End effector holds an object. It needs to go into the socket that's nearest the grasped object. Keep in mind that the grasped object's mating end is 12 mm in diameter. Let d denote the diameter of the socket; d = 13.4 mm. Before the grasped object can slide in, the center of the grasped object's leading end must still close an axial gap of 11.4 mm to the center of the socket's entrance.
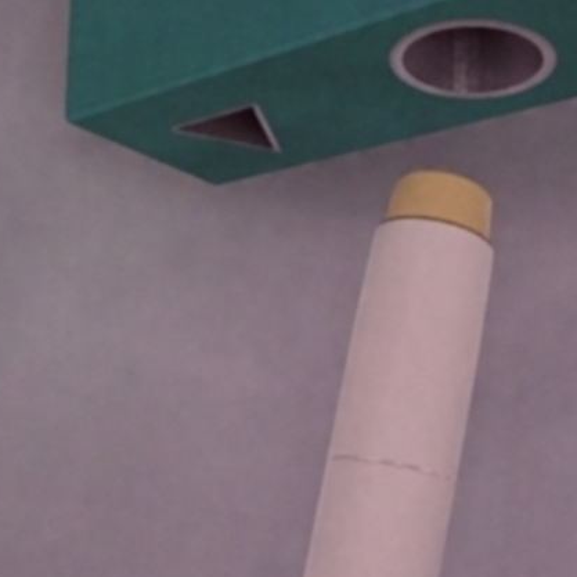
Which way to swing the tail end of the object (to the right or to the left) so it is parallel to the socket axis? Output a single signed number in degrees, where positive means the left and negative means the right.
-8.8

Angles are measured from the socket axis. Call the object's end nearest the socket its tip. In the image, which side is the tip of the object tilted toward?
Right

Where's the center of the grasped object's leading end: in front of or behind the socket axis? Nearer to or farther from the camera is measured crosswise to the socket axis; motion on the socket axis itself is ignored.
Behind

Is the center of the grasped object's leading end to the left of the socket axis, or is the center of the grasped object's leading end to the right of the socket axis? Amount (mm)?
Left, 2 mm

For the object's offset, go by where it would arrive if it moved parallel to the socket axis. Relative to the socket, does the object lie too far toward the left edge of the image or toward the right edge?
It lies too far toward the left edge.

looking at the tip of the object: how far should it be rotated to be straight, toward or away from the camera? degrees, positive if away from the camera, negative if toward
-4.1°

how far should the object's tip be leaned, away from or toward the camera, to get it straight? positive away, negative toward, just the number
-4.1°
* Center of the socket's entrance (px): (472, 61)
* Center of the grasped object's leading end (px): (444, 190)
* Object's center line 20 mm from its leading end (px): (406, 390)
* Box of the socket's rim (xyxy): [401, 26, 543, 93]
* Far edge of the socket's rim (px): (470, 93)
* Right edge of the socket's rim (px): (543, 62)
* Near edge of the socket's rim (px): (474, 25)
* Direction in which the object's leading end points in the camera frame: [0.18, -0.97, 0.13]
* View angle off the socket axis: 64.1°
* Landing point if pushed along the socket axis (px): (446, 76)
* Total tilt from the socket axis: 9.7°
